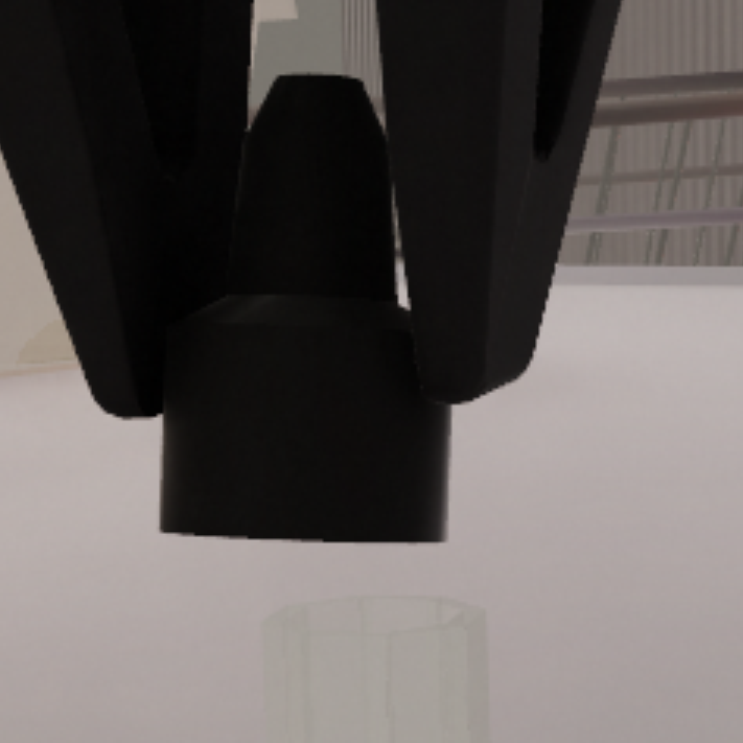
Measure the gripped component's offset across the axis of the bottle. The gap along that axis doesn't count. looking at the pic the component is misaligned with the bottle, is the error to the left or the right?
to the left
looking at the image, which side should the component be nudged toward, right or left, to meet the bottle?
right
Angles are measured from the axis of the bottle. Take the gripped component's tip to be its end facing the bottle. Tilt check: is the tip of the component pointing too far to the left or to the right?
left
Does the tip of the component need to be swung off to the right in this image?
Yes.
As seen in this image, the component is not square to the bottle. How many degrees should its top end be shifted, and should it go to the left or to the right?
3 degrees, to the left
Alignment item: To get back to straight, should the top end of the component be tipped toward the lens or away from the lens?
The top end should be tipped 8° toward the lens.
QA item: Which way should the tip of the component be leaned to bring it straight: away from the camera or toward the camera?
The tip should be leaned 8° away from the camera.
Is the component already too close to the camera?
No
